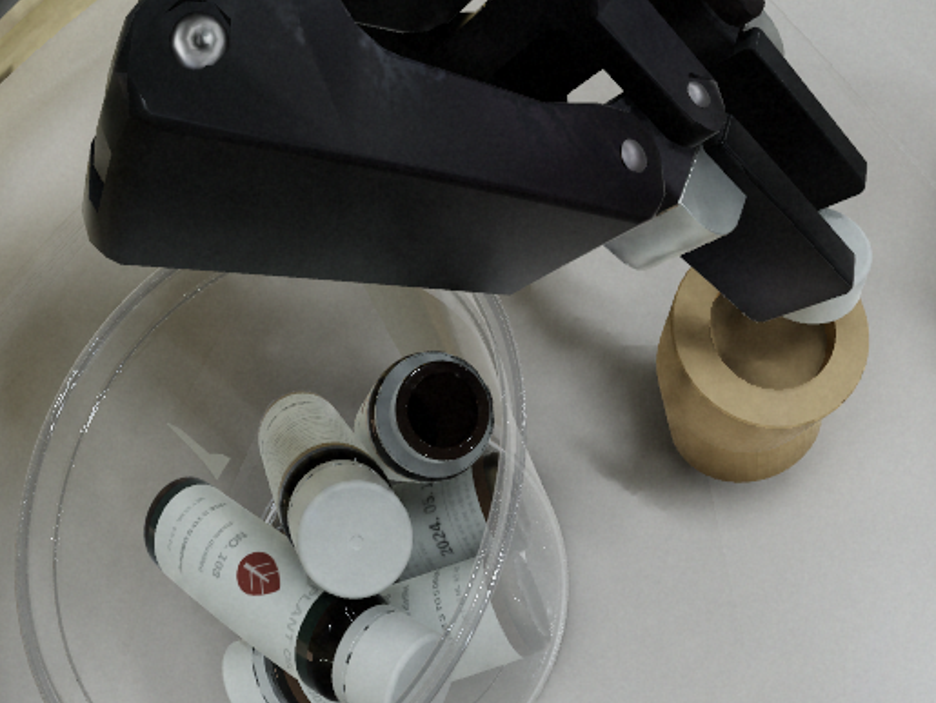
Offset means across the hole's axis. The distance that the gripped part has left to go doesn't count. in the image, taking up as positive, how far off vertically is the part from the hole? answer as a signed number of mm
+8.0 mm
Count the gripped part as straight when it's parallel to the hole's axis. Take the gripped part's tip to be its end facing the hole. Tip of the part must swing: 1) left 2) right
1
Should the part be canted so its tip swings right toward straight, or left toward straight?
Left
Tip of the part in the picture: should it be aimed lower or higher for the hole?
higher
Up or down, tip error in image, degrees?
Down 14.4°
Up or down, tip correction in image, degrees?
Up 14.4°
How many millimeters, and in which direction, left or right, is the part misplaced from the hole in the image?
4.4 mm, right
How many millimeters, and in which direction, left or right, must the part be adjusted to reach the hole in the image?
4.4 mm, left
